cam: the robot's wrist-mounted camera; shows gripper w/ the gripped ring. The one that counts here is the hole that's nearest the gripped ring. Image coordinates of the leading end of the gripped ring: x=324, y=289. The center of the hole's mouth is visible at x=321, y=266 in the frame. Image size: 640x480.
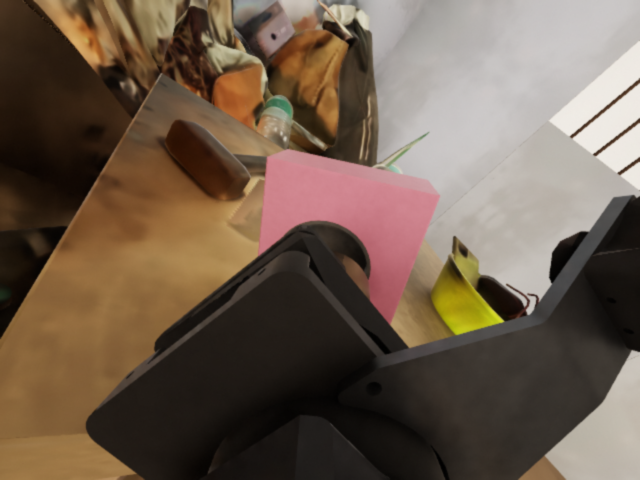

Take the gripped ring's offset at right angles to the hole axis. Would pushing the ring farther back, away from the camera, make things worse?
Yes

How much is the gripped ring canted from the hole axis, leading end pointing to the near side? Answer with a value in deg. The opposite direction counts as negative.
-1
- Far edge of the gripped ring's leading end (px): x=313, y=322
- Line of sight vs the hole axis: 31°
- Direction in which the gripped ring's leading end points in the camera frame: [0.17, -0.40, 0.90]
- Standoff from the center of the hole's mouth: 11 mm
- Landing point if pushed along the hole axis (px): x=327, y=280
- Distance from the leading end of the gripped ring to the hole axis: 11 mm
